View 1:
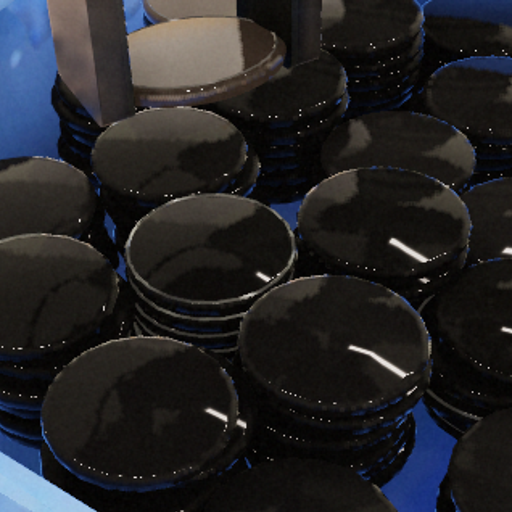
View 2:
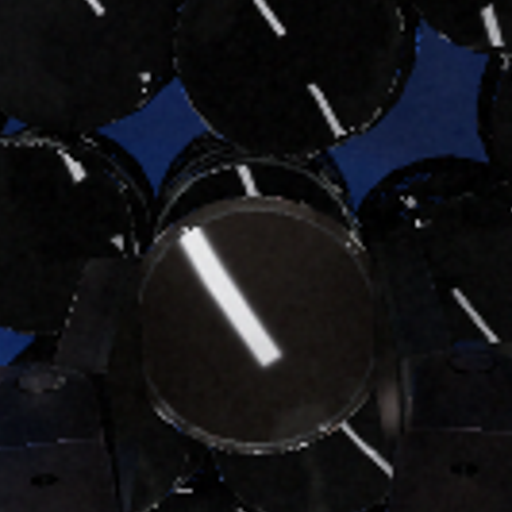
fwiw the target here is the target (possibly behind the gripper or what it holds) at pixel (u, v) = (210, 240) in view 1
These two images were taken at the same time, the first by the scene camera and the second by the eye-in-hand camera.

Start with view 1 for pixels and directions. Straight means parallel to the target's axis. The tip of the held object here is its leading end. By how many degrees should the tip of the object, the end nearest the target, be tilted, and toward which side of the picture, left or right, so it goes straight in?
4° to the left
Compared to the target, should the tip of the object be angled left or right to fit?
Left.
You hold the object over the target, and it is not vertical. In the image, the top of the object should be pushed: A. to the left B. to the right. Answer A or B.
B
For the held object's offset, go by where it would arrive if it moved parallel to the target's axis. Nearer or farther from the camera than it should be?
farther
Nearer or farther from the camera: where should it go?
nearer
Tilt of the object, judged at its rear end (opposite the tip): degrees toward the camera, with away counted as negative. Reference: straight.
-9°
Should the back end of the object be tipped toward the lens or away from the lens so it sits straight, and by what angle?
Toward the lens, 9°
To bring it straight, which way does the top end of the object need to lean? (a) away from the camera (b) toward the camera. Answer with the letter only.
b
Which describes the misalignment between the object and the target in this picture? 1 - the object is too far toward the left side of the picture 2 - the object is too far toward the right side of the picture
1
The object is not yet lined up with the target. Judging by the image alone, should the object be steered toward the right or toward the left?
Toward the right
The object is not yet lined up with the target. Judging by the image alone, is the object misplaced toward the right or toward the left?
Toward the left
